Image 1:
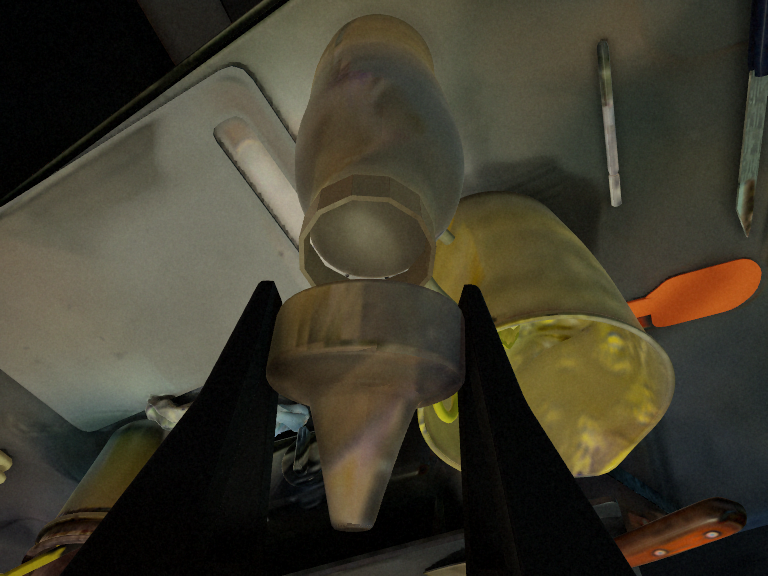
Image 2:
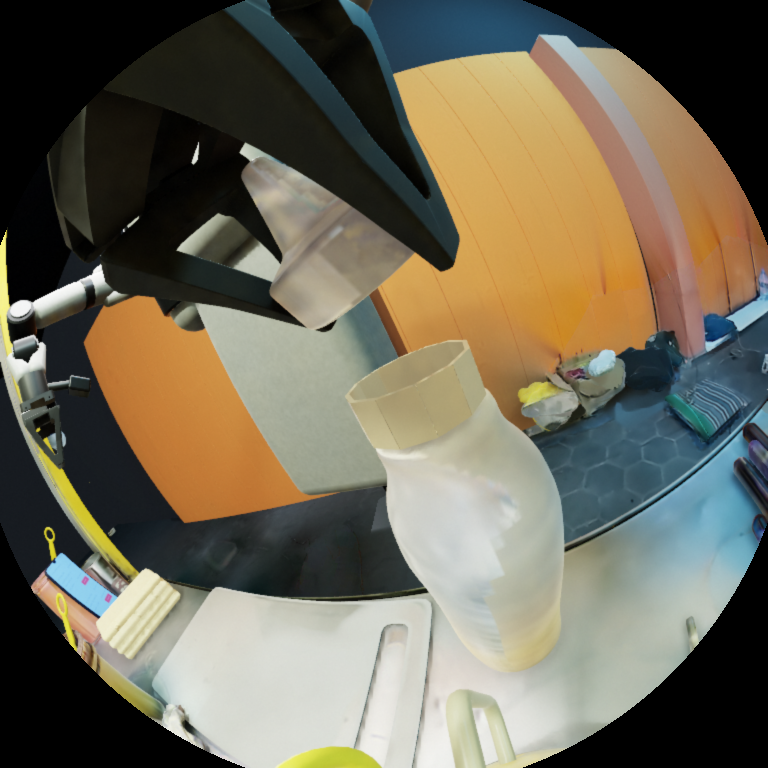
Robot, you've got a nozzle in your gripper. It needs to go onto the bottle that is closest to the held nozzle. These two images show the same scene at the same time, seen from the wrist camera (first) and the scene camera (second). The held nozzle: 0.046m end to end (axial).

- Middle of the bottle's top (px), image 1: (367, 257)
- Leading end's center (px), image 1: (370, 320)
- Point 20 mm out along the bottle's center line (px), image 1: (365, 300)
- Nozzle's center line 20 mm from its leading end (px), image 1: (368, 401)
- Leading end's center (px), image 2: (367, 275)
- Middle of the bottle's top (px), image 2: (406, 367)
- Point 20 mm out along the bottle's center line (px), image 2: (376, 304)
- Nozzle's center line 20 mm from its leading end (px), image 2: (318, 222)
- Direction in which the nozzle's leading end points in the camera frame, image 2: [0.62, 0.62, 0.48]
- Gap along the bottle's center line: 28 mm
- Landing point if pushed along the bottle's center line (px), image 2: (410, 366)
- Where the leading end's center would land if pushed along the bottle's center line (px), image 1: (372, 257)

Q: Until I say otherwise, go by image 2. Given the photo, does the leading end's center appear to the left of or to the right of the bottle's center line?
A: Right

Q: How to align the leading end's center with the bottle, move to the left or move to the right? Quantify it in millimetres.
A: 1 mm left

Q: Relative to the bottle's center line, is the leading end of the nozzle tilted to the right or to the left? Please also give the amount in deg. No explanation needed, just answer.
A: 15° right

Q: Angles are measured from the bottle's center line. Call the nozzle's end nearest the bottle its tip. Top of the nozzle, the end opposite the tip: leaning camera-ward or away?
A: Camera-ward

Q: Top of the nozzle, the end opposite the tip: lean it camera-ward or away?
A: Away

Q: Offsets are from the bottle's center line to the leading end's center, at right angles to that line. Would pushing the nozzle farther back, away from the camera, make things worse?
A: No

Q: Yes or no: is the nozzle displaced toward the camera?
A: Yes
